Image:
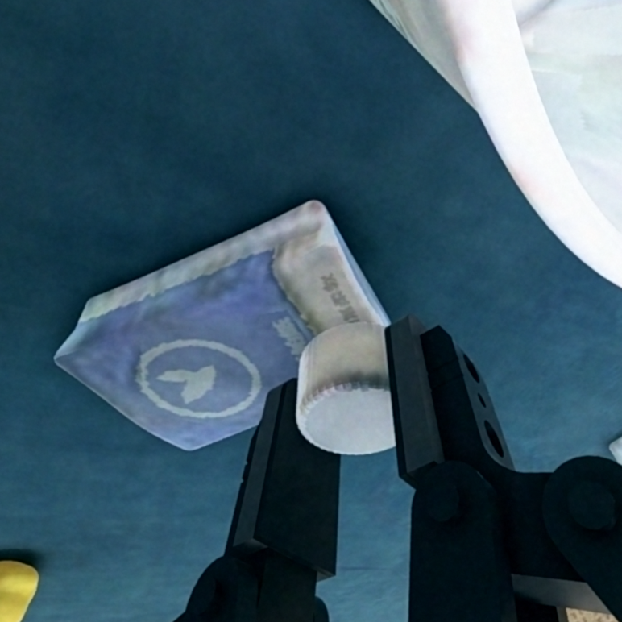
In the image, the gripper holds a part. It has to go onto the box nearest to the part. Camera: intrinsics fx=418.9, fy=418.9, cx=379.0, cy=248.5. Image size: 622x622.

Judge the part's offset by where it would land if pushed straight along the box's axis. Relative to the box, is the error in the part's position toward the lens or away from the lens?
Toward the lens
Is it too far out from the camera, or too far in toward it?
Too far in toward the camera, 7 mm.
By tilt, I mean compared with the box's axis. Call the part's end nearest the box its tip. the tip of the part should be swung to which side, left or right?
left
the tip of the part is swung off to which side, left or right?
right
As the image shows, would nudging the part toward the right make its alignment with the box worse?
Yes
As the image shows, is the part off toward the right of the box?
Yes
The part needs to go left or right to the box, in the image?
Left
